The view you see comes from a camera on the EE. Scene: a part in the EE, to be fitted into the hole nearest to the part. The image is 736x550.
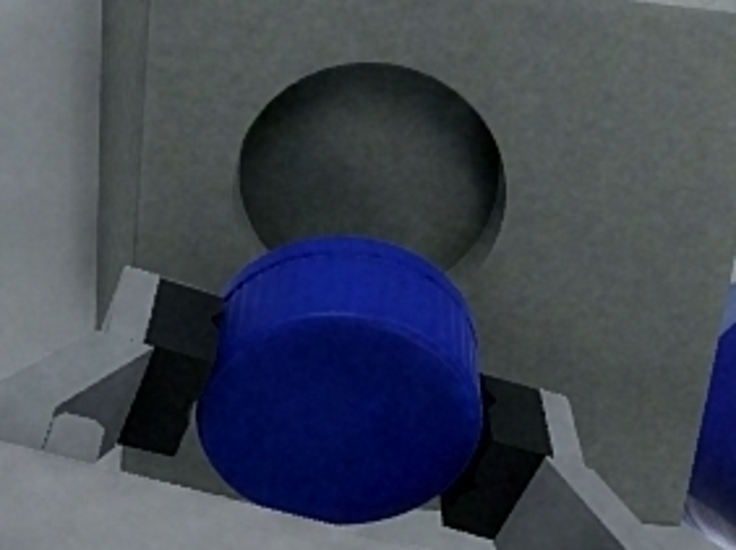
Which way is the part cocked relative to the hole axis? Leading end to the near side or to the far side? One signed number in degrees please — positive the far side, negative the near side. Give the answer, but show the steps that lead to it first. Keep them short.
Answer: Leading end at (342, 345)
10 mm back along its center line: (340, 390)
If it were straight, that would be at (341, 376)
The difference has a component of 14.6 px to the far side
At about 6.31 px/mm, that's 14.6 / 6.31 = 2.3 mm
Its rear end leans asin(2.3 / 10) = 13° that way, so its leading end points to the near side
So: -13
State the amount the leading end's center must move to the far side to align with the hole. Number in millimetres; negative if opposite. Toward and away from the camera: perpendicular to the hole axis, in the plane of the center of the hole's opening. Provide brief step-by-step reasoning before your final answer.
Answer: Leading end at (342, 345), hole at (369, 196)
Gap along the axis ≈ 20.8 mm
Pushed straight in, it lands at (343, 291)
Its miss has a component of 95.4 px to the far side
Scale that way ≈ 5.65 px/mm
Offset = 95.4 / 5.65 = 16.9 mm
So: -16.9
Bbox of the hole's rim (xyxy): [232, 62, 505, 321]
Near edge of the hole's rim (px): (370, 61)
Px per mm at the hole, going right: 6.1
